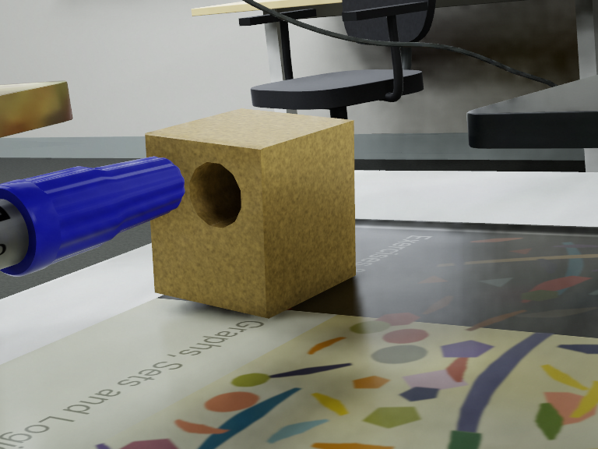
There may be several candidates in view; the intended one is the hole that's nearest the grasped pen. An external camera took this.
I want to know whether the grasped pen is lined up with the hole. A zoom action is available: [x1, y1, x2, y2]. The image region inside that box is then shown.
[30, 0, 350, 320]
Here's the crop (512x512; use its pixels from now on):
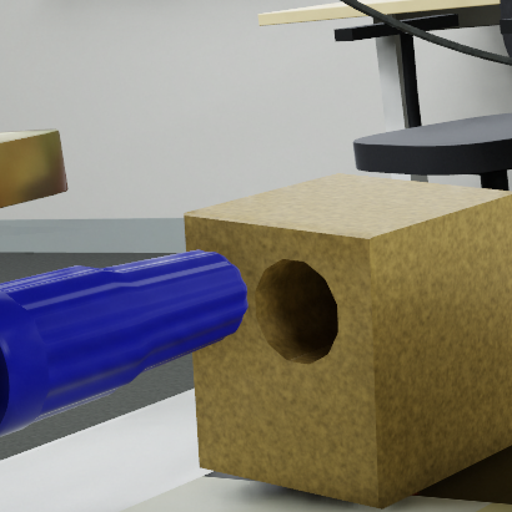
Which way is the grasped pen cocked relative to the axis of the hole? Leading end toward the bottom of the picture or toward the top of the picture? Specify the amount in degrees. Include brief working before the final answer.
Leading end at (218, 292)
30 mm back along its center line: (72, 336)
If it were straight, that would be at (71, 338)
The difference has a component of 1.6 px toward the top of the picture
At about 7.33 px/mm, that's 1.6 / 7.33 = 0.2 mm
Its tail end leans asin(0.2 / 30) = 0° that way
Answer: 0 degrees
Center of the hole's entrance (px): (296, 311)
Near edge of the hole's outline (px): (335, 299)
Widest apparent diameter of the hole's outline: 109 px
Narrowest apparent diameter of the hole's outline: 79 px
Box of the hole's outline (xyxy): [255, 259, 338, 364]
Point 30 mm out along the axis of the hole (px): (163, 357)
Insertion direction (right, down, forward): [0.58, -0.24, 0.78]
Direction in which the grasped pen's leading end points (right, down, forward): [0.57, -0.23, 0.79]
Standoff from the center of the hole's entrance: 15.5 mm
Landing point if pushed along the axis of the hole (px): (284, 271)
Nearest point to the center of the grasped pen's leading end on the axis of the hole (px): (230, 334)
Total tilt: 1 degree
